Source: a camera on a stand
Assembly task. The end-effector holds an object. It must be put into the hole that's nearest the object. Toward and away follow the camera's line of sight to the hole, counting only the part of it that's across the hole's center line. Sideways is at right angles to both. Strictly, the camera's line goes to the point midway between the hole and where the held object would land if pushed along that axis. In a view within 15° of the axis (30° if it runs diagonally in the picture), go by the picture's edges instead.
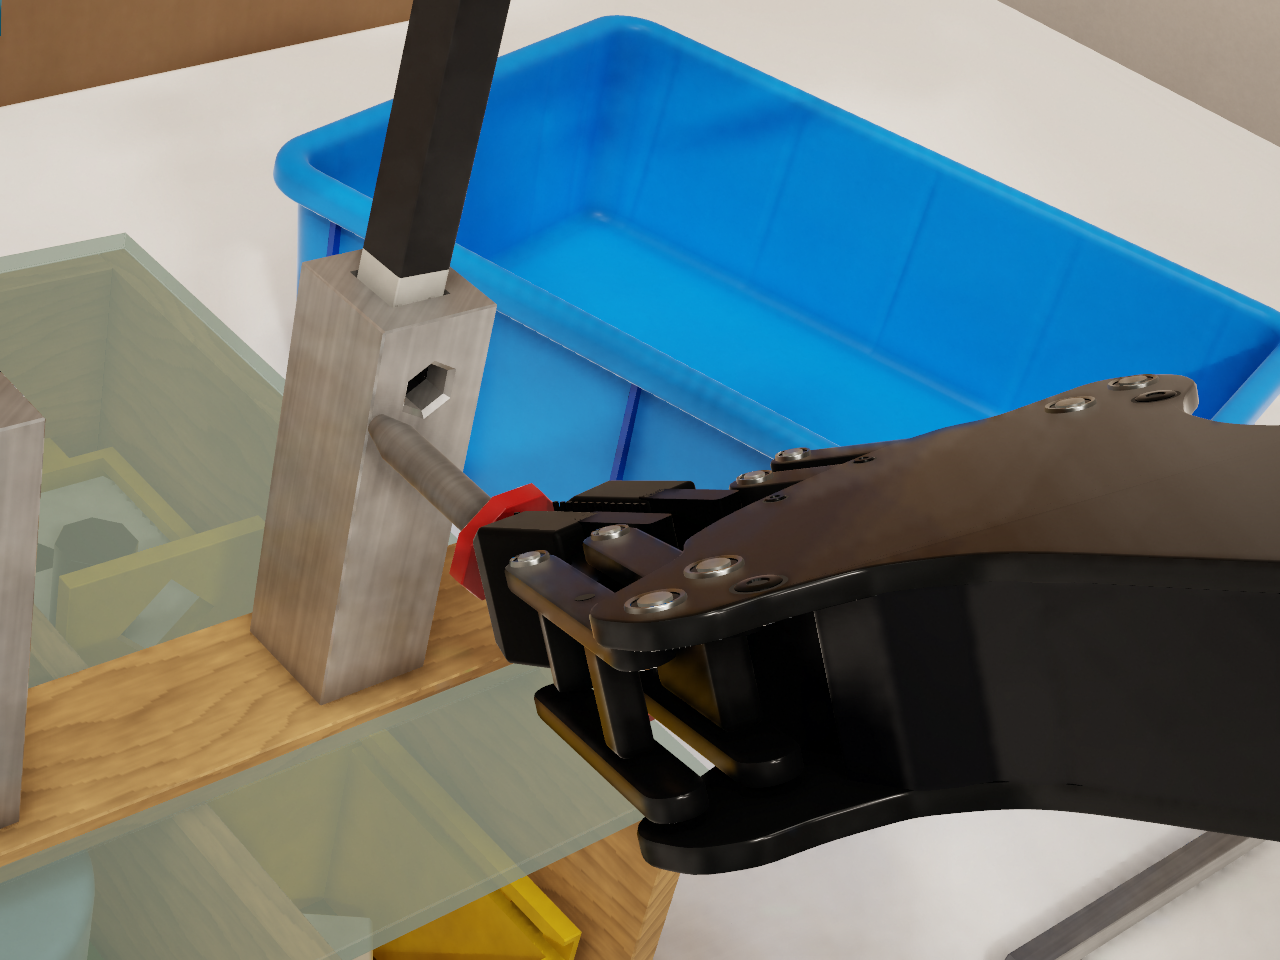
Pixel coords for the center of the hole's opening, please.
(429, 389)
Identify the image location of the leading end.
(376, 423)
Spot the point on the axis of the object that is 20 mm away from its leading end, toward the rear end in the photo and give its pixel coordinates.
(466, 505)
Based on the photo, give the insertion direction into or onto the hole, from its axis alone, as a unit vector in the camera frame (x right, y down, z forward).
[-0.65, -0.54, 0.53]
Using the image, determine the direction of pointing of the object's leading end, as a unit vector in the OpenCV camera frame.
[-0.66, -0.56, 0.49]
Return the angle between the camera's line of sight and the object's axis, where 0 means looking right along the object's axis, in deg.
54 deg
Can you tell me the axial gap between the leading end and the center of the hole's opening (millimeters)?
1 mm
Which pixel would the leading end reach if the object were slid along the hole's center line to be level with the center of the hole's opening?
(370, 417)
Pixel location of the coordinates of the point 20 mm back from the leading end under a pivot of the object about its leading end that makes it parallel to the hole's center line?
(463, 502)
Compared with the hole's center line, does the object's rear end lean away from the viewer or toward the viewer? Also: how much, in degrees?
away, 3 deg
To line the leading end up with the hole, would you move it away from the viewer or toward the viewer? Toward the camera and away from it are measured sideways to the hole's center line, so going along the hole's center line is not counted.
away
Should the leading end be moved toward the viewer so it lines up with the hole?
no
